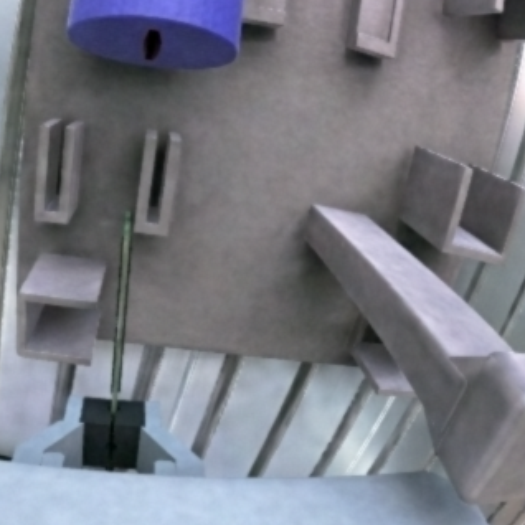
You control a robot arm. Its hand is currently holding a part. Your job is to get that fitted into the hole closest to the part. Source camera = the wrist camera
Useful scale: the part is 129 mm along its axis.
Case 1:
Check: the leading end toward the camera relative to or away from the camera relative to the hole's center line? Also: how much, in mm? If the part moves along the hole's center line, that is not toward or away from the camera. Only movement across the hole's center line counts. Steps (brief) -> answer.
Leading end at (127, 222), hole at (151, 46)
Gap along the axis ≈ 55.0 mm
Pushed straight in, it lands at (150, 44)
Its miss has a component of 1.6 px toward the camera
Scale that way ≈ 0.9 px/mm
Offset = 1.6 / 0.9 = 1.8 mm
Answer: 1.8 mm toward
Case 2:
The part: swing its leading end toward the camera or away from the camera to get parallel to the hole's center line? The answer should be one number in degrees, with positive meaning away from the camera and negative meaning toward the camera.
10
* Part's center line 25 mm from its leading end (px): (122, 299)
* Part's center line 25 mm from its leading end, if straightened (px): (117, 303)
